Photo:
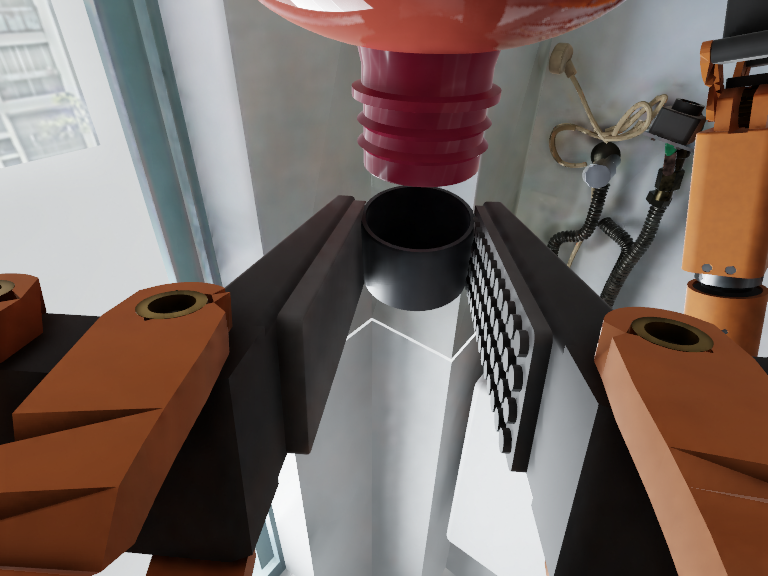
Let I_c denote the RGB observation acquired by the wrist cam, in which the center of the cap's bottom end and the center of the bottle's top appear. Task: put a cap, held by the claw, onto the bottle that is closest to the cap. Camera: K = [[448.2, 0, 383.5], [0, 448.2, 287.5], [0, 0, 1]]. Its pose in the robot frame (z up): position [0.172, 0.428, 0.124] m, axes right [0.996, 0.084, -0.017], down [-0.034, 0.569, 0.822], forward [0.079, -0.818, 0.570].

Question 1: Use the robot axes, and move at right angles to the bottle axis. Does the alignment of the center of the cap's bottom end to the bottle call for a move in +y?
Yes
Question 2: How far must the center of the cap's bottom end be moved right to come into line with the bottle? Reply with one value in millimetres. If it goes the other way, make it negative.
-0.1
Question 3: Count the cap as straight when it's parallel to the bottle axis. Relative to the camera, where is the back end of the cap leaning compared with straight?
Away from the camera
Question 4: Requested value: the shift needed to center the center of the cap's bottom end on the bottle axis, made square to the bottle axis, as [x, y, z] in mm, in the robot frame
[-1.3, 6.9, 0.0]
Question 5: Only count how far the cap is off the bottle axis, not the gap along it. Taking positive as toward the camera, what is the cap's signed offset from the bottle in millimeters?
-7.0 mm
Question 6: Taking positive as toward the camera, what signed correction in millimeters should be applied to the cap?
+7.0 mm
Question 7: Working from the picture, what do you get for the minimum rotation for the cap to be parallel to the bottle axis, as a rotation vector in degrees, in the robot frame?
[-10, -2, 0]
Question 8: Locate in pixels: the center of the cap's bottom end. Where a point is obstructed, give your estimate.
(417, 215)
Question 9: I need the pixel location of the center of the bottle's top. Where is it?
(420, 166)
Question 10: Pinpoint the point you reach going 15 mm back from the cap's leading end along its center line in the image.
(414, 265)
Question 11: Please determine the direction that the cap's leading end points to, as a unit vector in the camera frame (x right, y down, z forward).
[0.00, -0.71, -0.71]
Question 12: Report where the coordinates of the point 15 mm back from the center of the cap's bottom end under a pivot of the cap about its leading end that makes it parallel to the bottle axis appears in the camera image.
(414, 271)
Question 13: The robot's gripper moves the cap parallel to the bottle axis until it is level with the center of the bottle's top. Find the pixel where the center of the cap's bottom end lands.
(421, 154)
